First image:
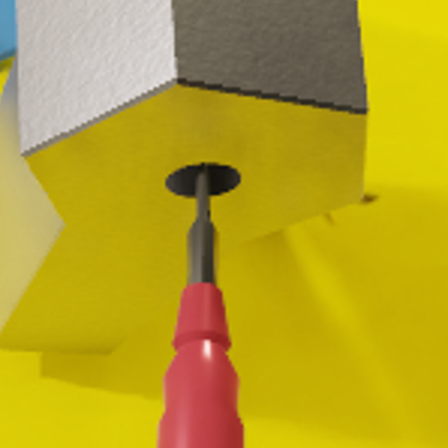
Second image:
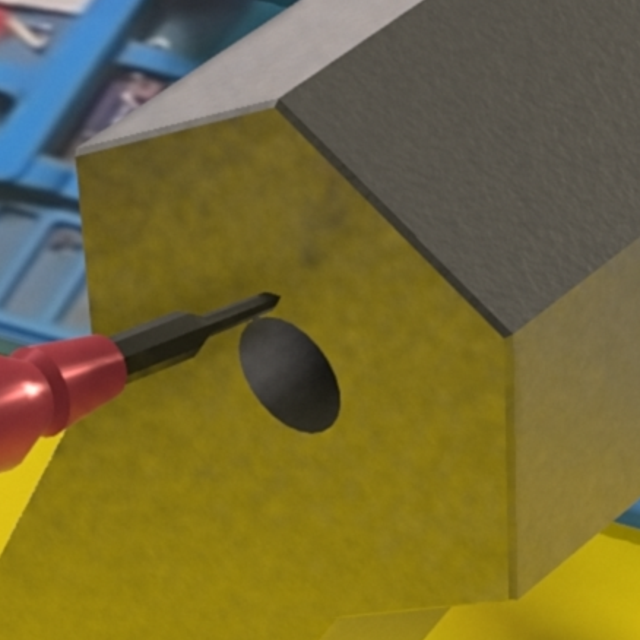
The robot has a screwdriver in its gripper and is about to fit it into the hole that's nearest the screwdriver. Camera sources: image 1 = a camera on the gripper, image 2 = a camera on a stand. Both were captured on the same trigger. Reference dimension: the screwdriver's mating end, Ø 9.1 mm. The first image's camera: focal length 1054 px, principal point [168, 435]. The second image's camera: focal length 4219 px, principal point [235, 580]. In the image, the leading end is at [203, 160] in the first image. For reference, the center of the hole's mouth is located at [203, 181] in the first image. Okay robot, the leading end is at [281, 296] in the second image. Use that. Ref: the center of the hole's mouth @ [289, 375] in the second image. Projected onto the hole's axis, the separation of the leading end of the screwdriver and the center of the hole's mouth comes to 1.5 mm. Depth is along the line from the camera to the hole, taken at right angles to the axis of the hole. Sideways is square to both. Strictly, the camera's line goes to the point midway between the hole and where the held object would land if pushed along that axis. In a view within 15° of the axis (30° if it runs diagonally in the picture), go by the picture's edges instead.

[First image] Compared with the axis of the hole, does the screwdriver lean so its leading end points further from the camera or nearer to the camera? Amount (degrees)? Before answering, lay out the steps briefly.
If it were straight, the screwdriver would be seen about 63° from end-on
It's seen about 51° from end-on
Its rear end leans 63 - 51 = 12° nearer to the camera, so its leading end points further from the camera
So: further, 12 degrees
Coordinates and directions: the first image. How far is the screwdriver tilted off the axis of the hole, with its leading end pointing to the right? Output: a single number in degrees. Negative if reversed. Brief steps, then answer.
Leading end at [203, 160]
30 mm back along its center line: [201, 367]
If it were straight, that would be at [218, 385]
The difference has a component of 15.8 px to the left
At about 8.35 px/mm, that's 15.8 / 8.35 = 1.9 mm
Its rear end leans asin(1.9 / 30) = 4° that way, so its leading end points to the right
So: 4
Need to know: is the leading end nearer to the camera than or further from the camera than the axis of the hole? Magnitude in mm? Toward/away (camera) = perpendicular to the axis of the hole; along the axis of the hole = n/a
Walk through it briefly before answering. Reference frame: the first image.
The first image: leading end at [203, 160], hole at [203, 181]
The second image: leading end at [281, 296], hole at [289, 375]
Let g be the gap along the axis, d the offset away from the first image's camera, and s the offset to the right in the first image
s ≈ 0.2 mm
In the first image it looks -2.5 mm out along the axis: 0.9 g + 0.44 d = -2.5
In the second image it looks -5.3 mm across the axis (down is positive): 0.61 d + 0.79 s = -5.3
Solving: g = 1.6 mm, d = -8.9 mm
So: nearer, 8.9 mm
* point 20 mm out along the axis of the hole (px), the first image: [212, 319]
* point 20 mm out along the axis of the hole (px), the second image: [123, 498]
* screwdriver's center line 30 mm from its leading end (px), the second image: [7, 403]
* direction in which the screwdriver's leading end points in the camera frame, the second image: [0.68, -0.31, 0.67]
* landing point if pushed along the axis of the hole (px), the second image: [294, 287]
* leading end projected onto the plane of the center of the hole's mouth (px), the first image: [202, 149]
